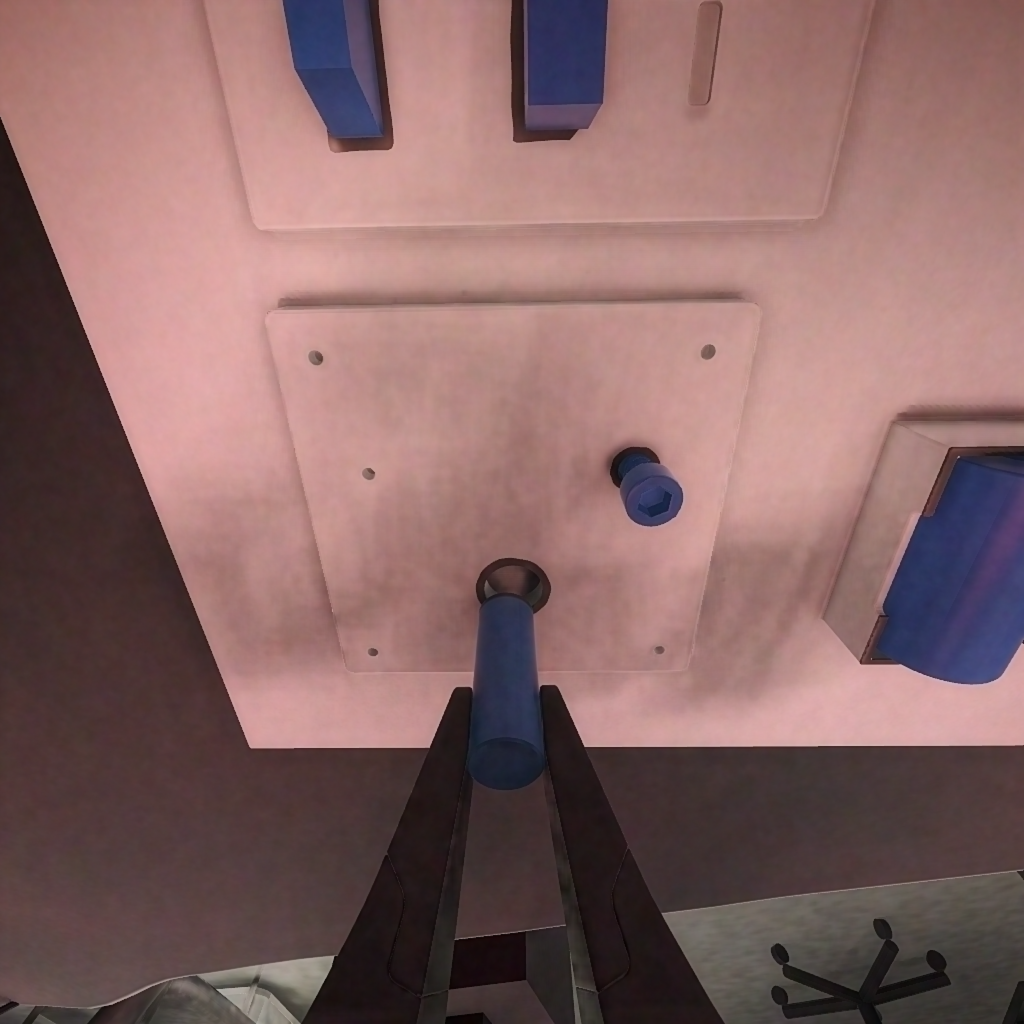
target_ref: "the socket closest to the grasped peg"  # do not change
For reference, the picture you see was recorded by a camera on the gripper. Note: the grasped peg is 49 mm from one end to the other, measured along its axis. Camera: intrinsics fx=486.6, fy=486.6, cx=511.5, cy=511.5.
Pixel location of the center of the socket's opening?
(513, 590)

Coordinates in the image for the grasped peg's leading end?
(506, 613)

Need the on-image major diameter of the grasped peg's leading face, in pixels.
54 px

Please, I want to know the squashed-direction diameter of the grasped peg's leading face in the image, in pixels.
44 px

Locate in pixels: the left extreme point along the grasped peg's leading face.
(478, 613)

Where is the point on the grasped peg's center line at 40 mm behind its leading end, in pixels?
(505, 727)

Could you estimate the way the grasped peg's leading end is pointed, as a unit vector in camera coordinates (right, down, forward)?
[-0.01, -0.44, 0.90]

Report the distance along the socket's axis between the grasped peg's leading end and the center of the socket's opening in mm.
3 mm

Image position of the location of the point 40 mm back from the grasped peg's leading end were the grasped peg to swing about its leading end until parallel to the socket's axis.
(502, 730)

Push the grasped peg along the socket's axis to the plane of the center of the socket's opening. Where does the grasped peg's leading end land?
(506, 608)

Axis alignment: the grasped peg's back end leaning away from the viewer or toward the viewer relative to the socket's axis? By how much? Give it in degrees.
toward, 1°

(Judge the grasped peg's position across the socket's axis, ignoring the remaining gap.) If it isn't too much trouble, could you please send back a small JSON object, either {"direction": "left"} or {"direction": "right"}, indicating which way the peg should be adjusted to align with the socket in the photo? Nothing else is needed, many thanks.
{"direction": "right"}

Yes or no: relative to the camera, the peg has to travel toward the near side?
Yes

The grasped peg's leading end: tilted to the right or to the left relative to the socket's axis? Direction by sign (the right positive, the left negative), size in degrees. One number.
-1
